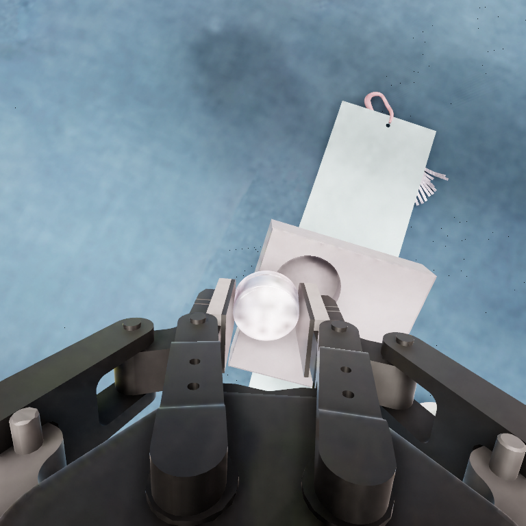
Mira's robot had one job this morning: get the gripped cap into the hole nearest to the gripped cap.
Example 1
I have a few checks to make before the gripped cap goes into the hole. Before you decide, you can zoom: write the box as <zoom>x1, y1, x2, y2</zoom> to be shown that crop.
<zoom>150, 180, 370, 400</zoom>
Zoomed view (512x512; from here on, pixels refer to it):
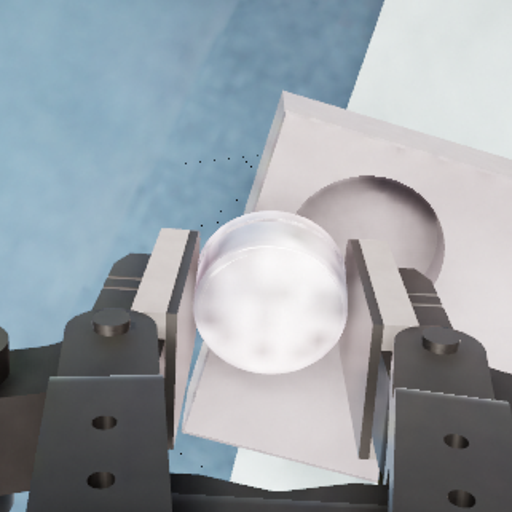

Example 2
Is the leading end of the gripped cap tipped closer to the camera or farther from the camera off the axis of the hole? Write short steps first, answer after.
Leading end at (271, 277)
10 mm back along its center line: (270, 306)
If it were straight, that would be at (271, 301)
The difference has a component of 4.9 px farther from the camera
At about 5.19 px/mm, that's 4.9 / 5.19 = 0.9 mm
Its back end leans asin(0.9 / 10) = 5° that way, so its leading end points closer to the camera
=> Closer

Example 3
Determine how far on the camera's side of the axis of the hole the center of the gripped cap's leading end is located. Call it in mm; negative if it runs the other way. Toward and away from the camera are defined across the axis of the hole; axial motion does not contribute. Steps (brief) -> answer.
Leading end at (271, 277), hole at (364, 252)
Gap along the axis ≈ 4.2 mm
Pushed straight in, it lands at (270, 268)
Its miss has a component of 2.9 px farther from the camera
Scale that way ≈ 4.87 px/mm
Offset = 2.9 / 4.87 = 0.6 mm
=> -0.6
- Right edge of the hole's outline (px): (444, 241)
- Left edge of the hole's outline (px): (284, 263)
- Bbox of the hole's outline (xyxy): [283, 175, 444, 324]
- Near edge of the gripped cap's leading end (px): (259, 210)
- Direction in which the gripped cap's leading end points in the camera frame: [0.02, -0.42, 0.91]
